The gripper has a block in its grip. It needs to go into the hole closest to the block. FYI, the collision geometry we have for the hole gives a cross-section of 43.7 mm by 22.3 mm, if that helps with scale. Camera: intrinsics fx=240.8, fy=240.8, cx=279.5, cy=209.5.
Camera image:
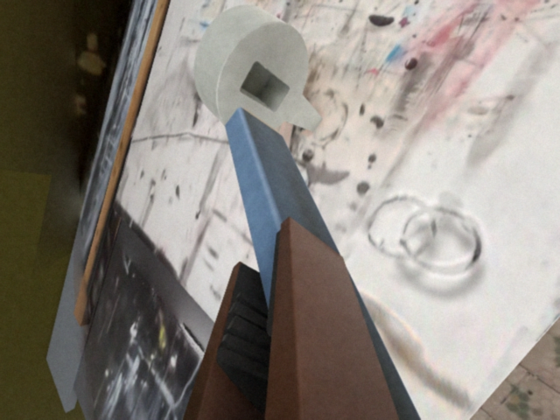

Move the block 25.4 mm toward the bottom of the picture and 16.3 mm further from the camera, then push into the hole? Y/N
No. That move goes the wrong way. Tilt the block's back end 12° toward the top of the picture and 20° further from the camera, pivoting on its leading end. Move the block 25.4 mm toward the top of the picture and 16.3 mm further from the camera. Then push it straight in.
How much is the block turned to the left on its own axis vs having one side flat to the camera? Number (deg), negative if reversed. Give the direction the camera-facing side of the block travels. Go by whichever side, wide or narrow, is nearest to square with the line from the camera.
+33
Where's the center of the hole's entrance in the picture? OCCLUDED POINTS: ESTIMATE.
(266, 89)
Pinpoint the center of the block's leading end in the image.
(254, 128)
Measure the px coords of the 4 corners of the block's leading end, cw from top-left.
(241, 105), (278, 131), (264, 147), (227, 125)
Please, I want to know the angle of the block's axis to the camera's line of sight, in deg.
33°
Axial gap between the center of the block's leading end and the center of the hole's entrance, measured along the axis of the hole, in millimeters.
27.1 mm
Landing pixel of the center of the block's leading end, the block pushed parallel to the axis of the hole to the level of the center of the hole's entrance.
(232, 107)
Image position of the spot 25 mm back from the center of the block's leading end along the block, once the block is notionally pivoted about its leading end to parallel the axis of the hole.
(276, 150)
